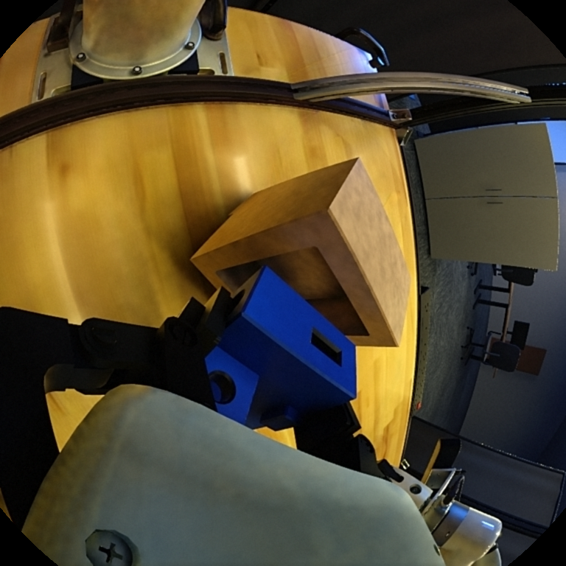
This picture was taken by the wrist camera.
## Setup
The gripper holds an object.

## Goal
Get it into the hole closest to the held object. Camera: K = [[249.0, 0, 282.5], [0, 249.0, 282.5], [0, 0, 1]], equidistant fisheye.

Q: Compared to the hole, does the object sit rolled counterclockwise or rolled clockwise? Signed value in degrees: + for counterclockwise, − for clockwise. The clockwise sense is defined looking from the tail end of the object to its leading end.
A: +16
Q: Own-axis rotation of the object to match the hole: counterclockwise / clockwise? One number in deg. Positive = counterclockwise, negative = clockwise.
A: -16
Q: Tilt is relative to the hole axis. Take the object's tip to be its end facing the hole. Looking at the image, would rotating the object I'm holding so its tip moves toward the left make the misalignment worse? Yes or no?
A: Yes
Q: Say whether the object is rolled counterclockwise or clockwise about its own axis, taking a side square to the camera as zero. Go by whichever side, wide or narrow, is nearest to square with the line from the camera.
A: clockwise
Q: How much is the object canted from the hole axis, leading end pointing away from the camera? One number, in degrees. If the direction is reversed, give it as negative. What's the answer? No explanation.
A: +22
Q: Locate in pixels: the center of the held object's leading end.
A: (262, 343)
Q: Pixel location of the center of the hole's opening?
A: (286, 302)
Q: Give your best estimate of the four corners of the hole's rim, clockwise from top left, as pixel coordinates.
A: (213, 271), (316, 245), (370, 336), (270, 332)
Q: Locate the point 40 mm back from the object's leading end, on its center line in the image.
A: (240, 407)
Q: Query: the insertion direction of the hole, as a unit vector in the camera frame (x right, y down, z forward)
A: [0.43, -0.71, 0.55]
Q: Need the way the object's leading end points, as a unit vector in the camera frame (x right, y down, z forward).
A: [0.18, -0.54, 0.82]
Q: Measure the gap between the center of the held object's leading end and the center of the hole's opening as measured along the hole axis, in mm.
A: 29.7 mm
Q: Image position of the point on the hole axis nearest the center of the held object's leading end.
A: (263, 343)
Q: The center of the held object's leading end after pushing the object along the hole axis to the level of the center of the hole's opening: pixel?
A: (285, 302)
